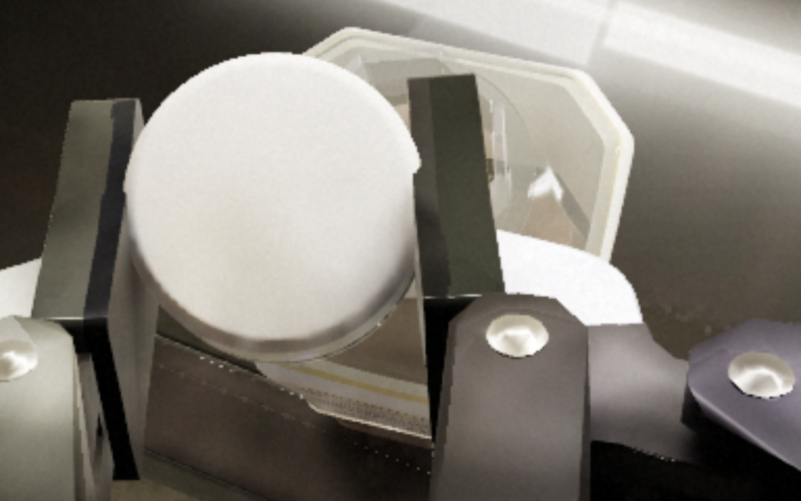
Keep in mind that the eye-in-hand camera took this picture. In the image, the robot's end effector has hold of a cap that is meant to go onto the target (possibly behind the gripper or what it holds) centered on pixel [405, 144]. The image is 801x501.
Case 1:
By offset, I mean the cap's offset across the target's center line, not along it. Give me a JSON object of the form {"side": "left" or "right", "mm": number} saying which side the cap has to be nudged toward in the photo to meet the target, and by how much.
{"side": "right", "mm": 12.8}
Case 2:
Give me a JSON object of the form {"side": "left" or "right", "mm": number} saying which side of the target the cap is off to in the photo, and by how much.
{"side": "left", "mm": 12.8}
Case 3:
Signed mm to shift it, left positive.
-12.8 mm
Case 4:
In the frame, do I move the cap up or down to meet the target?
up
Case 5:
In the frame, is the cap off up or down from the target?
down
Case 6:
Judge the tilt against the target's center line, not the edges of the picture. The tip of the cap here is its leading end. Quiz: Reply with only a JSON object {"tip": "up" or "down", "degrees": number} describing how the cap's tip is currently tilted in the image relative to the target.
{"tip": "up", "degrees": 5}
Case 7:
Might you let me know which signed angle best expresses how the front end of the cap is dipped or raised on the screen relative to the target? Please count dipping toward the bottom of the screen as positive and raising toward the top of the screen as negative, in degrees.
-5°
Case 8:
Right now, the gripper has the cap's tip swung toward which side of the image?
Left
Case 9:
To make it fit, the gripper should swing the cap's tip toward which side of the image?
Right
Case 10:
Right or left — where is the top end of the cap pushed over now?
It is pushed over to the right.
